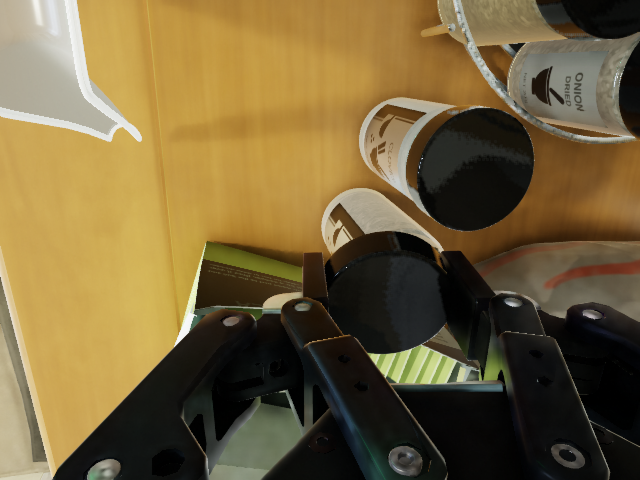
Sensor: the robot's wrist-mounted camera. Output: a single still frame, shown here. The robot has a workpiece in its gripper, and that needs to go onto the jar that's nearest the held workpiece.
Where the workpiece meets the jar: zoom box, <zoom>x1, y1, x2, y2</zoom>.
<zoom>220, 170, 510, 460</zoom>
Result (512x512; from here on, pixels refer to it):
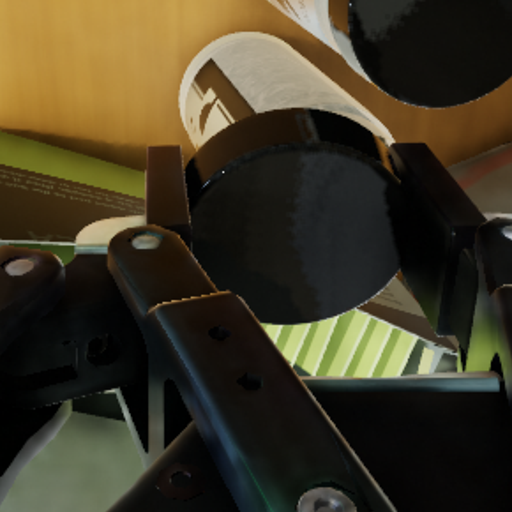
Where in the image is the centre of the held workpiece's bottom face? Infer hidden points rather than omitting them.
(287, 201)
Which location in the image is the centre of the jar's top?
(320, 189)
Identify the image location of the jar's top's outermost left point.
(233, 195)
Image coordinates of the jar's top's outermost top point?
(326, 104)
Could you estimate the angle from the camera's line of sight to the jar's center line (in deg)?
32°
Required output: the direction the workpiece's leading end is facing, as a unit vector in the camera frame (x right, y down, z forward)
[-0.02, -0.54, 0.84]
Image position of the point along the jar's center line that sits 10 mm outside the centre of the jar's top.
(335, 207)
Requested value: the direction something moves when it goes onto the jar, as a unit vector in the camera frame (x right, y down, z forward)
[-0.18, -0.34, 0.92]
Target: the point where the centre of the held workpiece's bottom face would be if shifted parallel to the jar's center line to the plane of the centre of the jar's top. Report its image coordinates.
(255, 157)
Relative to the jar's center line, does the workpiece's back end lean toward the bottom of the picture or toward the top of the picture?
down
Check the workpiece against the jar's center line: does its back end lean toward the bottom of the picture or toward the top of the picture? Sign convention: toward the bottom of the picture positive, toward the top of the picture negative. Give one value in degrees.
13
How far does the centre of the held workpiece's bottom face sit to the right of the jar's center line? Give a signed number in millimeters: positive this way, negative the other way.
-16.2
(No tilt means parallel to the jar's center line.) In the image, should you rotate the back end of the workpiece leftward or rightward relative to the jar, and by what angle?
Rightward, 9°
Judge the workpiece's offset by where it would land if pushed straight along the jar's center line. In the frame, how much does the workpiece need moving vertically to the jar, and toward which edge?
9.4 mm, toward the bottom edge
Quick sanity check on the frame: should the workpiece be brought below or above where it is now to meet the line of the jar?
Below
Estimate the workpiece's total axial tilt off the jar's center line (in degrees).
16°
